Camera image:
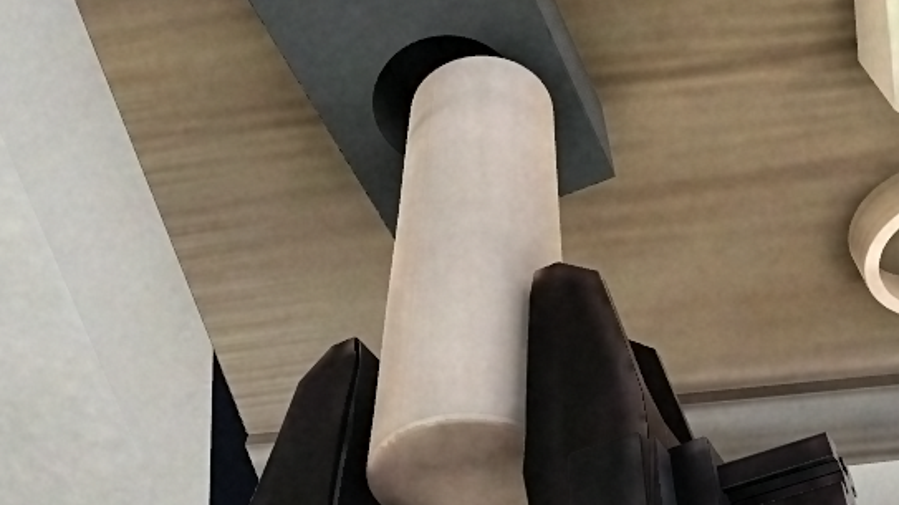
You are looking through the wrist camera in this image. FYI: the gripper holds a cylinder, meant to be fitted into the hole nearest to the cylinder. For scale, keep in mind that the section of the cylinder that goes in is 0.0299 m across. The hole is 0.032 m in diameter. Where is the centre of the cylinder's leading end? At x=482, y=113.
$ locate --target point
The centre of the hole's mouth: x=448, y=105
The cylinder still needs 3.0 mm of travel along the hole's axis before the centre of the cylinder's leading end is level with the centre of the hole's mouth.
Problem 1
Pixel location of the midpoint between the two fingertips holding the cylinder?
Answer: x=477, y=342
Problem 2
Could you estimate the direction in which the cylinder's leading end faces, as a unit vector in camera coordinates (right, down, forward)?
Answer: [0.02, -0.64, 0.77]
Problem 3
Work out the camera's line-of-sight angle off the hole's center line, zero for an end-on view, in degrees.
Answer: 27°
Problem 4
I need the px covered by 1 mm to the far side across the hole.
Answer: 4.2
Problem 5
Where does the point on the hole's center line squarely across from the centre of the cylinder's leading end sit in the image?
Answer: x=447, y=111
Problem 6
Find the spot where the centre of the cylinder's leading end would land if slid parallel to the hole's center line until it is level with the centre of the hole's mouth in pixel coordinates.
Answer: x=482, y=106
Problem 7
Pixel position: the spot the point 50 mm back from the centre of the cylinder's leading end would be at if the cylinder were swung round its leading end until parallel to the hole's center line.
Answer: x=478, y=251
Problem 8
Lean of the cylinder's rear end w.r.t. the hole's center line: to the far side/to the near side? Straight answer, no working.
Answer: far side
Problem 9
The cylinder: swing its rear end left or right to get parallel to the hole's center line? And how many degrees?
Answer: 0°
